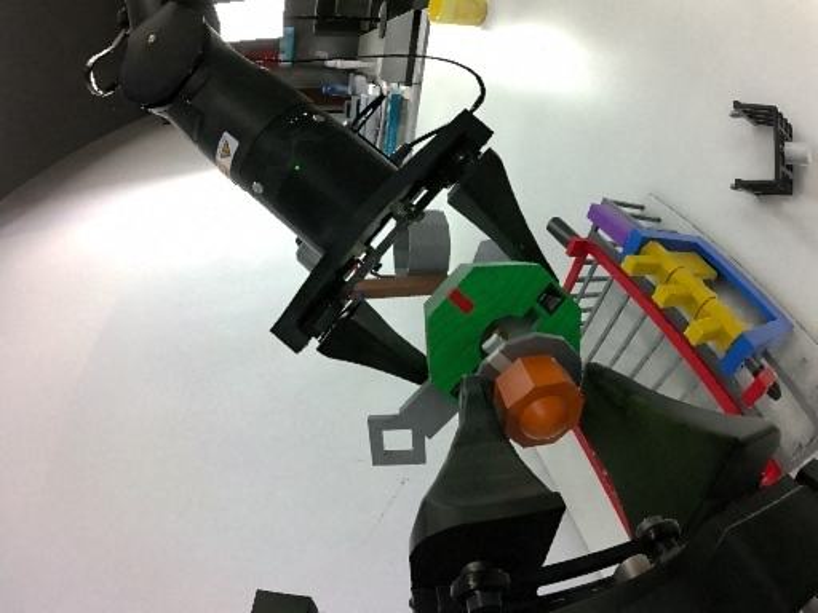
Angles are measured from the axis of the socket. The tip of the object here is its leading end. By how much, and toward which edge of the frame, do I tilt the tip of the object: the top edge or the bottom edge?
15° toward the bottom edge
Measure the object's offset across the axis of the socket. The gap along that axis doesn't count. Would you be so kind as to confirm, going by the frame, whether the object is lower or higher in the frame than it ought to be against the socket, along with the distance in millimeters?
Lower, 4.0 mm
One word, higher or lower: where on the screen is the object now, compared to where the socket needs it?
lower
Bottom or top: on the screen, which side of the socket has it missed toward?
bottom
